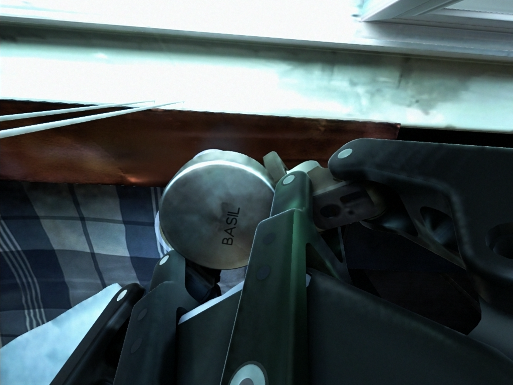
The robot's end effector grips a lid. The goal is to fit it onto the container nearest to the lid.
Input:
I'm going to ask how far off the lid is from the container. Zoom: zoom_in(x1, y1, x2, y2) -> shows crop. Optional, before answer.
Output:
zoom_in(100, 50, 400, 350)
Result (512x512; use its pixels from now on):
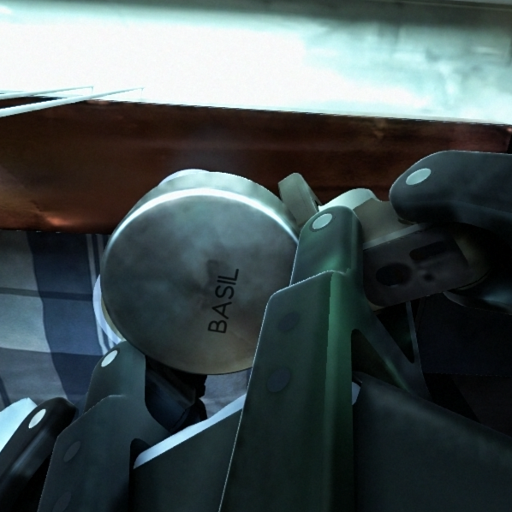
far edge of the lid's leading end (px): [190, 337]
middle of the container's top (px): [161, 307]
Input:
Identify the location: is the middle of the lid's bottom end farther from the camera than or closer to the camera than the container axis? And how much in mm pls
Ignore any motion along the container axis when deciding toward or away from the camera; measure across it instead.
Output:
closer, 25.9 mm
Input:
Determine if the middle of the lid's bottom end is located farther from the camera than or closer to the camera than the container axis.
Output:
closer
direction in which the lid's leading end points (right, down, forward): [-0.03, -0.40, 0.92]
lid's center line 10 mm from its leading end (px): [209, 284]
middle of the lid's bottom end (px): [213, 263]
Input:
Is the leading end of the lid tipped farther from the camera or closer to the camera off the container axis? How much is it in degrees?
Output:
closer, 0.2°
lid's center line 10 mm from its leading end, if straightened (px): [209, 284]
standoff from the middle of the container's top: 15.7 mm
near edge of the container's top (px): [177, 249]
